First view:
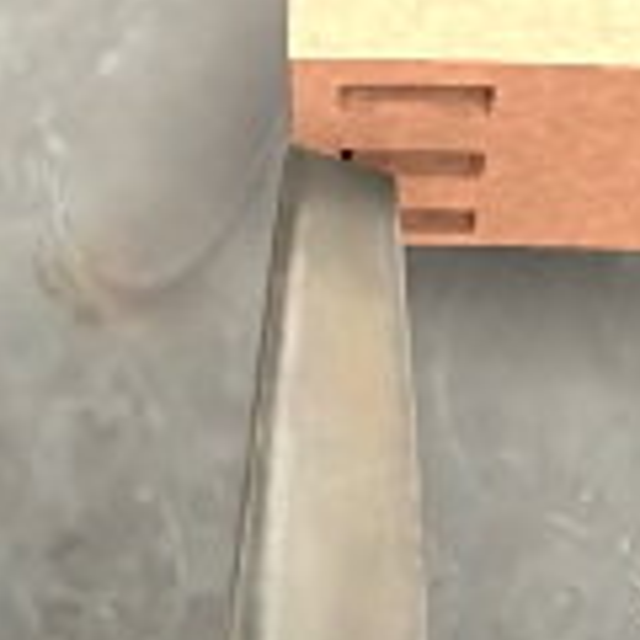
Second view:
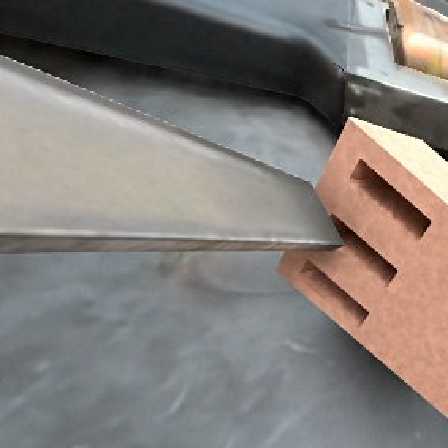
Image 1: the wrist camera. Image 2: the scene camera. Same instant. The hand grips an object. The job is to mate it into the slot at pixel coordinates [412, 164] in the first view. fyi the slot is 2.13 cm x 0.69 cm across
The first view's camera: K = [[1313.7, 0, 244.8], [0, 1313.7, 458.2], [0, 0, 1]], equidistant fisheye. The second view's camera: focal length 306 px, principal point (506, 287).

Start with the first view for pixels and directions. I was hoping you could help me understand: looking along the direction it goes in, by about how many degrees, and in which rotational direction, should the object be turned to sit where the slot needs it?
21° counterclockwise
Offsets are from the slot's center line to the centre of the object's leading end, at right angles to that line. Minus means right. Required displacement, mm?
-10.7 mm
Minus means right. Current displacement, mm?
10.7 mm
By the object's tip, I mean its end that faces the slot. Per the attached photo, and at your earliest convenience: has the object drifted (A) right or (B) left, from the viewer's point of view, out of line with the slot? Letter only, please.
B
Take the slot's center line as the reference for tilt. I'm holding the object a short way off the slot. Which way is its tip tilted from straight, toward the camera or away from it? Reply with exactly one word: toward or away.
away
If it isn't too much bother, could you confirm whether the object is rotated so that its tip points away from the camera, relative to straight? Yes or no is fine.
Yes
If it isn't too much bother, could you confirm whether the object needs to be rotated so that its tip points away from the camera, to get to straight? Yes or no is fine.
No
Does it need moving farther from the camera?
Yes.
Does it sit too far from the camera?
No.
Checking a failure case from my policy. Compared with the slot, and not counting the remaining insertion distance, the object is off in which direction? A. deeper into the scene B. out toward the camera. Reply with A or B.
B
